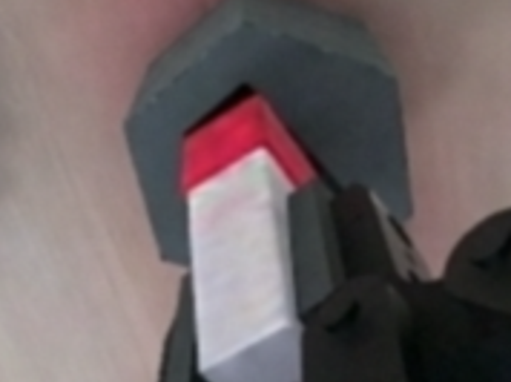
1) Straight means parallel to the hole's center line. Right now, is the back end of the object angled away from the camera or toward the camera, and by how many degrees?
Away from the camera, 3 degrees
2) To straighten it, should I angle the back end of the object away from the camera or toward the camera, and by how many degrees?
Toward the camera, 3 degrees
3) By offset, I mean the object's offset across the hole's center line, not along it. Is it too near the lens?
Yes
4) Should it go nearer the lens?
No
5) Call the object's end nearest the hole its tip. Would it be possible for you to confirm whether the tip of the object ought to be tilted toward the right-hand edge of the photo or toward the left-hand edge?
It ought to be tilted toward the right-hand edge.
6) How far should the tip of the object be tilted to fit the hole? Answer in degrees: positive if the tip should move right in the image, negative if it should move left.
+2°
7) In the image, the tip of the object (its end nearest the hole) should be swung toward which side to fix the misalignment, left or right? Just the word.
right
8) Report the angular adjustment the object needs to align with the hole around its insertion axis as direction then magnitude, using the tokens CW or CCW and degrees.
CCW 8
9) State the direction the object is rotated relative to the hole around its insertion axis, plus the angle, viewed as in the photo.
clockwise, 8°
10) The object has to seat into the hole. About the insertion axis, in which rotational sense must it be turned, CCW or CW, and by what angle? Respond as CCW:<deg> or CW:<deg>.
CCW:8
